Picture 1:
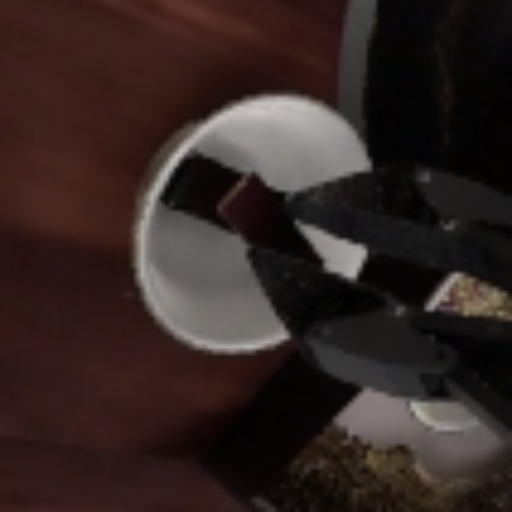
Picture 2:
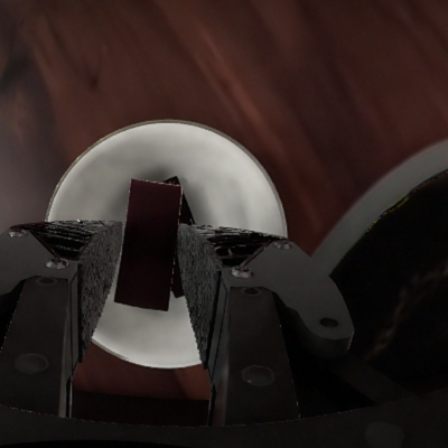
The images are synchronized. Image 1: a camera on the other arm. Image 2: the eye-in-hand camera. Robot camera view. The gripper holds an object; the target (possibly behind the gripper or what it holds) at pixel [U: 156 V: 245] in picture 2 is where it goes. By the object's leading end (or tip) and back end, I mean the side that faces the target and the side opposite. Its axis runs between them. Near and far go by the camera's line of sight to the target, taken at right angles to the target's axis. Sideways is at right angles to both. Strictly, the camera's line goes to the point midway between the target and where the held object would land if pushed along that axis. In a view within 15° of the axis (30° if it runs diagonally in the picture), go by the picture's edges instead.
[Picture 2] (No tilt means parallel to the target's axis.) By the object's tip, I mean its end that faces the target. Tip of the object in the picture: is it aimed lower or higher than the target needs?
lower

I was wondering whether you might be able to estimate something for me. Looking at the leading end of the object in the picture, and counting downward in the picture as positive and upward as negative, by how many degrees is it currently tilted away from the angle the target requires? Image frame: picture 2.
+7°

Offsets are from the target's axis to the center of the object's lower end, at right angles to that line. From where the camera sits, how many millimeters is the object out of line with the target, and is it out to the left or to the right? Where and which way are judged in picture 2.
1.0 mm, to the left

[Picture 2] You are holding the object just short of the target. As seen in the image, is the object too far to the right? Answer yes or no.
No

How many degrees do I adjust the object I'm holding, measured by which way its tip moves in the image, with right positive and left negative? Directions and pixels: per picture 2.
14°

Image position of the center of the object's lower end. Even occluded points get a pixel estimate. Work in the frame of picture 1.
(271, 236)

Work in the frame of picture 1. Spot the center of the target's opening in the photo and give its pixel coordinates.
(263, 229)

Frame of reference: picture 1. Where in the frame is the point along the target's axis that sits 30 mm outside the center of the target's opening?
(307, 255)

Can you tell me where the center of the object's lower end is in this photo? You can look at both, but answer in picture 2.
(149, 244)

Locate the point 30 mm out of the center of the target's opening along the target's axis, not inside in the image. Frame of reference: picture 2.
(136, 251)

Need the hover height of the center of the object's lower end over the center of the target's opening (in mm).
8.0 mm

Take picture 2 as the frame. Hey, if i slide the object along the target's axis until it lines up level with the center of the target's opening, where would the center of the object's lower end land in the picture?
(153, 243)

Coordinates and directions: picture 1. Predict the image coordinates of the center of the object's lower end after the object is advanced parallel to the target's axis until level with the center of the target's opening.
(260, 229)
